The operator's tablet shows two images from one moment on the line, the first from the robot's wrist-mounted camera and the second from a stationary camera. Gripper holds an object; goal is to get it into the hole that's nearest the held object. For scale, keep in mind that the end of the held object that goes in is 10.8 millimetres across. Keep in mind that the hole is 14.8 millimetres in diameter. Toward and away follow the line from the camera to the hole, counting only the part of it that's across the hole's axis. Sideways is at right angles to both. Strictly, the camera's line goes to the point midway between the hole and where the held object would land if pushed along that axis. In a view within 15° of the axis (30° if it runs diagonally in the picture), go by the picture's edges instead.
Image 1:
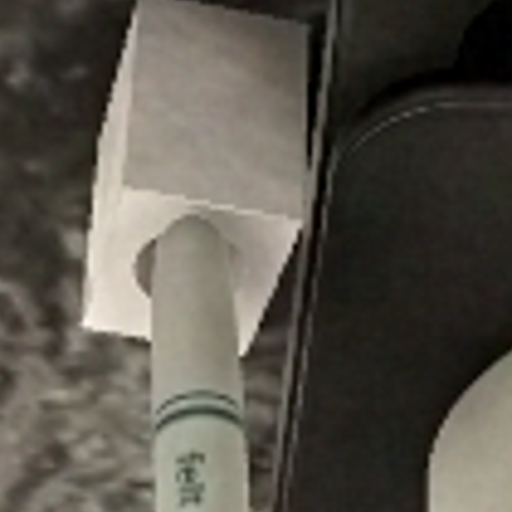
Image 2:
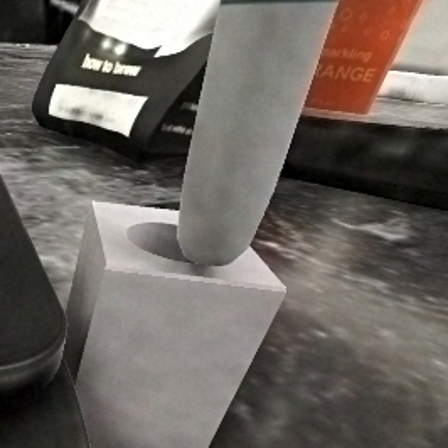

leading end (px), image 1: [189, 229]
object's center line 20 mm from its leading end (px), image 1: [195, 354]
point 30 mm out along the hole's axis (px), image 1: [177, 453]
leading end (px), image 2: [206, 260]
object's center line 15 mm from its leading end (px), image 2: [236, 148]
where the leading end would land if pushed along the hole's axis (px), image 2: [204, 266]
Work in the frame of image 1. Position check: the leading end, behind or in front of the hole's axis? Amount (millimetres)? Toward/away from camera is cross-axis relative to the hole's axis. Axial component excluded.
8 mm in front
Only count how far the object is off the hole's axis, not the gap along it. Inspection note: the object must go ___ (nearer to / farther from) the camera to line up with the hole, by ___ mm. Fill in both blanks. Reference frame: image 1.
Farther from, 8 mm
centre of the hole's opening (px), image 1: [189, 270]
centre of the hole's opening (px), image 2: [175, 241]
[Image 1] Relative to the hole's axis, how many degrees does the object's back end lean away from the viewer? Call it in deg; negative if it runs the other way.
+1
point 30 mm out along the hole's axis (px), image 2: [252, 11]
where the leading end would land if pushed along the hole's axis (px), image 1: [190, 223]
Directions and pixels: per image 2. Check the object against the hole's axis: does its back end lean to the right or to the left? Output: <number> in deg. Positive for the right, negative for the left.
-5
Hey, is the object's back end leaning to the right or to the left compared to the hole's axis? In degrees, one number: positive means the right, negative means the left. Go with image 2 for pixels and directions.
-5
